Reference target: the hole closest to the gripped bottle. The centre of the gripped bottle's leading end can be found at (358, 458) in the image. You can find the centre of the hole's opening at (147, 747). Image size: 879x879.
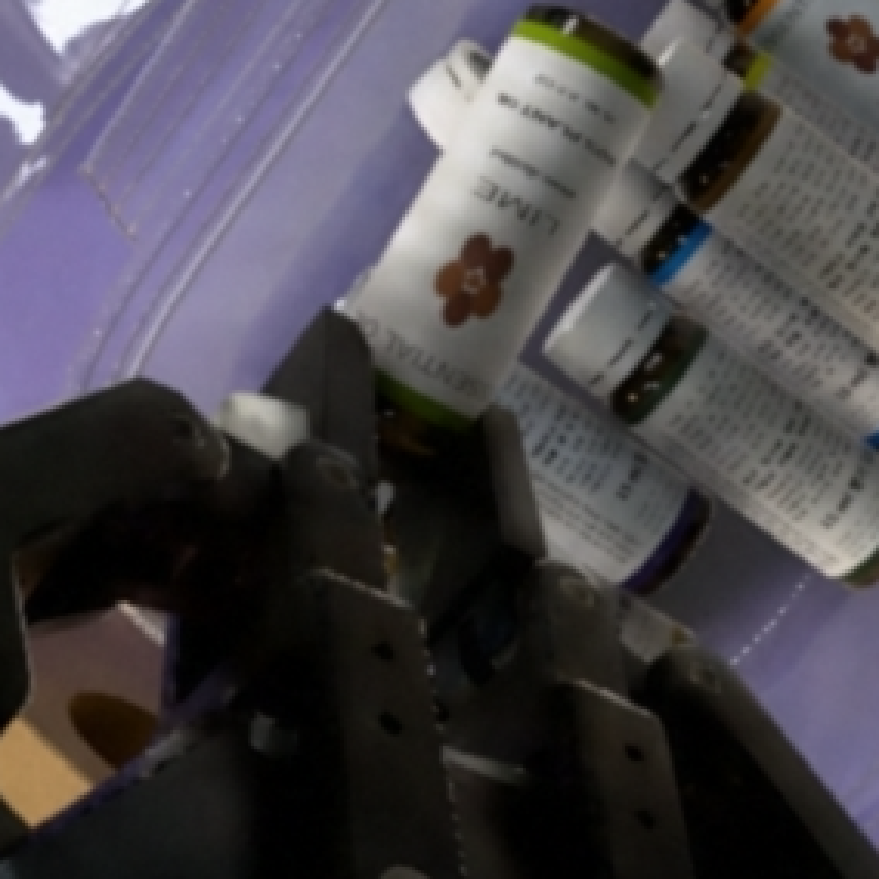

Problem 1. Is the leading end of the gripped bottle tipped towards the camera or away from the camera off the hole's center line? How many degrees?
Away, 1°
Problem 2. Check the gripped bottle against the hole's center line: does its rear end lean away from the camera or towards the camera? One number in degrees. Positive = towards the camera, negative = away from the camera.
1
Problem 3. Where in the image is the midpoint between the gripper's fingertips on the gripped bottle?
(380, 410)
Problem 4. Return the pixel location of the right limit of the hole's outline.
(224, 796)
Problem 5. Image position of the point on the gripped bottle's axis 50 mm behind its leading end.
(534, 158)
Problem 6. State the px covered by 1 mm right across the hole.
6.7
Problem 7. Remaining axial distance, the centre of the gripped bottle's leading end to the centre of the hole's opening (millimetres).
56 mm
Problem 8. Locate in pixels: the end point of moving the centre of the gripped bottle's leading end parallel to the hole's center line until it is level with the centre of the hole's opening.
(152, 758)
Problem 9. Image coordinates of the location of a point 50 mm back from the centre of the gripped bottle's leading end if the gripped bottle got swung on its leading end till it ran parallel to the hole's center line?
(542, 163)
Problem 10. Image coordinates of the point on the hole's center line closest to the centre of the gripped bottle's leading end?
(350, 451)
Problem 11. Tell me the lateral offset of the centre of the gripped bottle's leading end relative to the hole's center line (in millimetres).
3 mm
